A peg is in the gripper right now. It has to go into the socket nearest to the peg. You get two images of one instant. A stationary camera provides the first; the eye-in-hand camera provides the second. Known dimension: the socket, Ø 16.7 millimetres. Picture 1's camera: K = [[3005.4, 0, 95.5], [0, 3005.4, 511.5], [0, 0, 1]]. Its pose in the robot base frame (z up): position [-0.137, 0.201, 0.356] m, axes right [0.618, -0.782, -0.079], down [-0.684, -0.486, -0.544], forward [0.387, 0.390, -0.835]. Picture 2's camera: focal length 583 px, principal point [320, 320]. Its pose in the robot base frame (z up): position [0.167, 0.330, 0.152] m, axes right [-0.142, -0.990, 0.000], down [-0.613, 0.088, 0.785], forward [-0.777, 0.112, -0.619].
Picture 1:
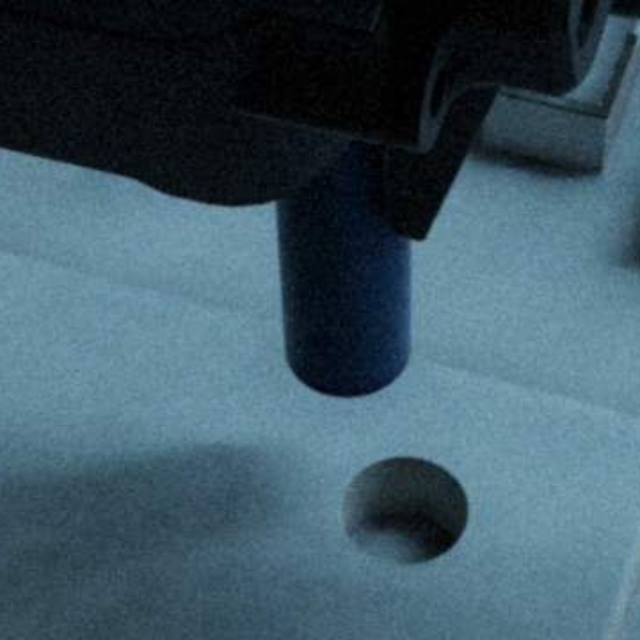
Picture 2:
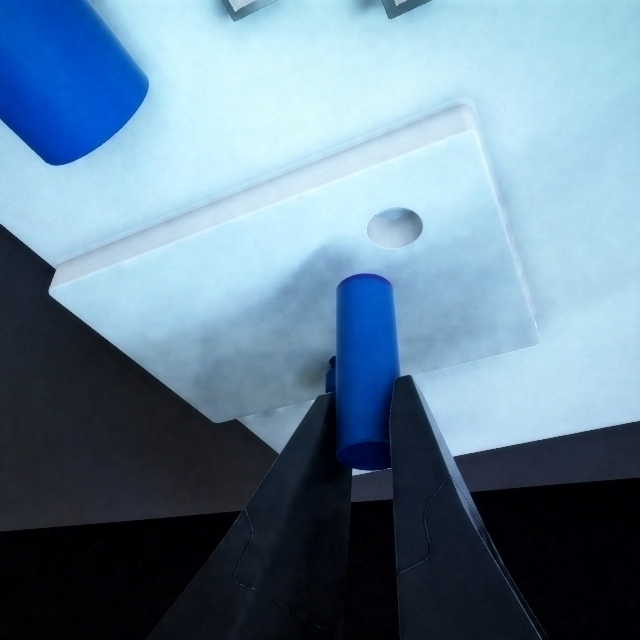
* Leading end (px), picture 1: [347, 348]
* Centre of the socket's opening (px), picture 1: [403, 509]
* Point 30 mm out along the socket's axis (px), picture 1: [405, 378]
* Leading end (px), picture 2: [364, 291]
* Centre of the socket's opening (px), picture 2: [394, 229]
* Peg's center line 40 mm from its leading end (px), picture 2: [370, 420]
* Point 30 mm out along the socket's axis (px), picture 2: [403, 304]
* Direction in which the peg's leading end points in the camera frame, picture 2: [0.01, -0.79, 0.62]
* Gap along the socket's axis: 26 mm
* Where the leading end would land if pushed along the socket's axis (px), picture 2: [360, 227]
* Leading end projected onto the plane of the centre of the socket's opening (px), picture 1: [349, 461]
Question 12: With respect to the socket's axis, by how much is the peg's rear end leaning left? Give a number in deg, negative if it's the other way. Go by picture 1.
1
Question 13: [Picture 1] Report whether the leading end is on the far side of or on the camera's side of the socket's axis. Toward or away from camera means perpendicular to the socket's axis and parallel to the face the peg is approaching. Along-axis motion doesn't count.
Far side
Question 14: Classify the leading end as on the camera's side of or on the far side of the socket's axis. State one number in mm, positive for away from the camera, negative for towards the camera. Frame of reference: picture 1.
8
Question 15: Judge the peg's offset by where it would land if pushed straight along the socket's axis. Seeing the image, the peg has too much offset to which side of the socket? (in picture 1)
The left
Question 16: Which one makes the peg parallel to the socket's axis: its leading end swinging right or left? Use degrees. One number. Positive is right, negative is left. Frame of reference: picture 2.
-1
